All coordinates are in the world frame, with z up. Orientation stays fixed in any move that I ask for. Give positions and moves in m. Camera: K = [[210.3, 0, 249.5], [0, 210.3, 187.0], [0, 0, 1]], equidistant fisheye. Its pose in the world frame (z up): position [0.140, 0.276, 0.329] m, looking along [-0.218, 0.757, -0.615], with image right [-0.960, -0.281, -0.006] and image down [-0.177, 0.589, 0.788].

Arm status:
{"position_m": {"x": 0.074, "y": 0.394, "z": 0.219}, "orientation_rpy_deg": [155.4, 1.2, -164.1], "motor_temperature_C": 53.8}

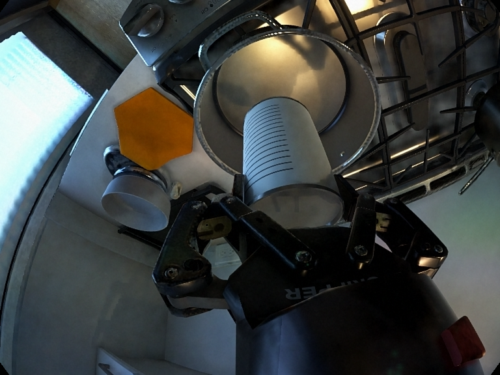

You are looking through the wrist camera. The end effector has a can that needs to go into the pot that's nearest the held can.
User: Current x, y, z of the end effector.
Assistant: {"x": 0.074, "y": 0.394, "z": 0.219}
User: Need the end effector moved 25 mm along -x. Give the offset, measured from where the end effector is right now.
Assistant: {"x": -0.025, "y": 0.000, "z": 0.000}
